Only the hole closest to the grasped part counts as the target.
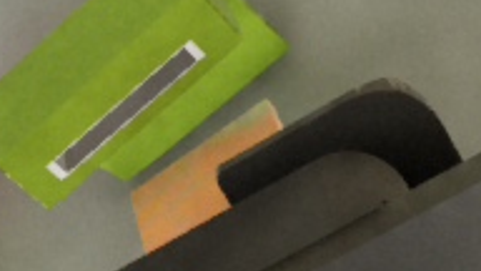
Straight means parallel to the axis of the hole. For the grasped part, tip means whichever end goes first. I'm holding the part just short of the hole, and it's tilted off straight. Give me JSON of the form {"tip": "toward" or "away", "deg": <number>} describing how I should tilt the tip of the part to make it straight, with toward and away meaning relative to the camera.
{"tip": "away", "deg": 10.2}
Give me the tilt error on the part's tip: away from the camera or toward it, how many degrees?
Toward the camera, 10.2°
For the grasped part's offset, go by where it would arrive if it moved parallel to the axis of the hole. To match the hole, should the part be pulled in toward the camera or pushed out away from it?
Pulled in
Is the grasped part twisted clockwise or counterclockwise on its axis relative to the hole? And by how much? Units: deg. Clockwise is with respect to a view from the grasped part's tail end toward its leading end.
Clockwise, 2.6 deg
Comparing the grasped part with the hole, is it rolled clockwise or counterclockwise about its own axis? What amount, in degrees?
Clockwise, 2.6 deg
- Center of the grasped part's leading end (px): (200, 150)
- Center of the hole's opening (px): (124, 111)
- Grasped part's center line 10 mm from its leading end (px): (212, 185)
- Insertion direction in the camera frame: [-0.15, -0.53, 0.84]
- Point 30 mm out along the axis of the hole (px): (146, 195)
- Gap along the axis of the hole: 0.3 cm
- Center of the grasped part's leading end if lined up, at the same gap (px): (126, 119)
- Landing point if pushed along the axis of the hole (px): (197, 142)
